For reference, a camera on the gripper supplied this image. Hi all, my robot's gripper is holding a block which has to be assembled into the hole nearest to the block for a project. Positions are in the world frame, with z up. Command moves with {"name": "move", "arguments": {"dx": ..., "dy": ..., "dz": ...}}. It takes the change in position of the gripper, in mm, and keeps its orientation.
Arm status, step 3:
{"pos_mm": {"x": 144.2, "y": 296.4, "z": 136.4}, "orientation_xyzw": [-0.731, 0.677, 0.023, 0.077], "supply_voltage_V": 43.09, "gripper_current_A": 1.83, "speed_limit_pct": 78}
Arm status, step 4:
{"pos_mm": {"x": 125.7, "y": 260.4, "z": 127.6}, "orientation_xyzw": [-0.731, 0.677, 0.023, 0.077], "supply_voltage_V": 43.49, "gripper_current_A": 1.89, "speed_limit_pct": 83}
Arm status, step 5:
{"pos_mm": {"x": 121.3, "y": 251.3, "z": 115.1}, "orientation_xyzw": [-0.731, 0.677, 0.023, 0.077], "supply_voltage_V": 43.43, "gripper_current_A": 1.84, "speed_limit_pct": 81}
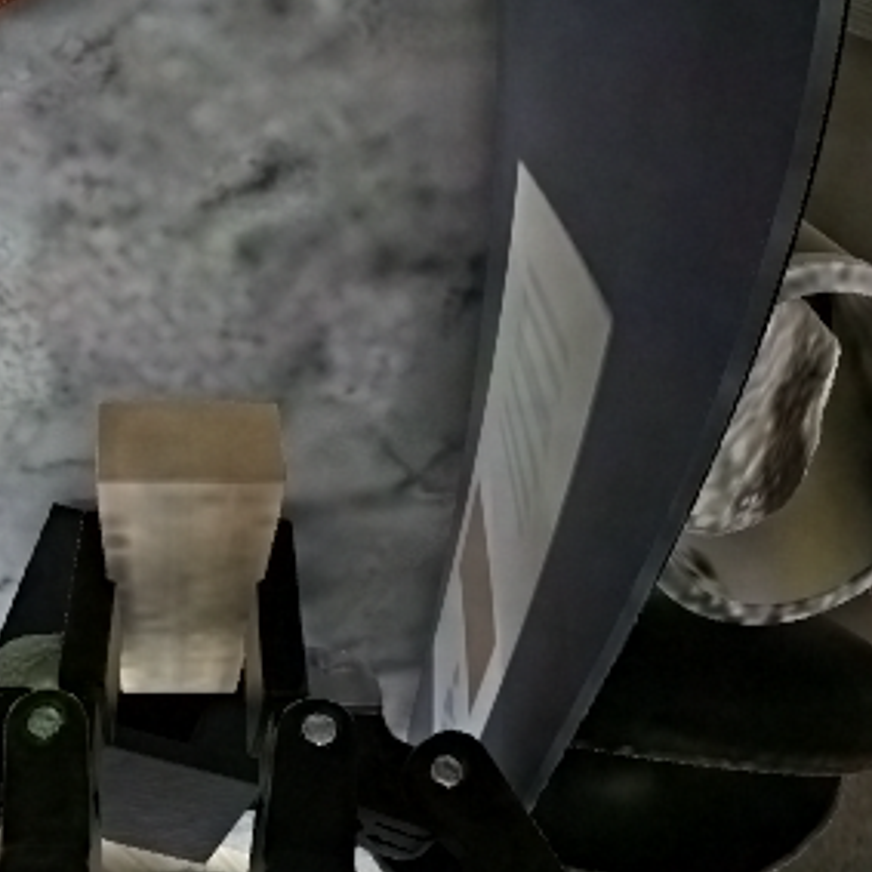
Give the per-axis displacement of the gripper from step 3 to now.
{"x": -22.9, "y": -45.1, "z": -21.3}

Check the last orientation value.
[-0.731, 0.677, 0.023, 0.077]
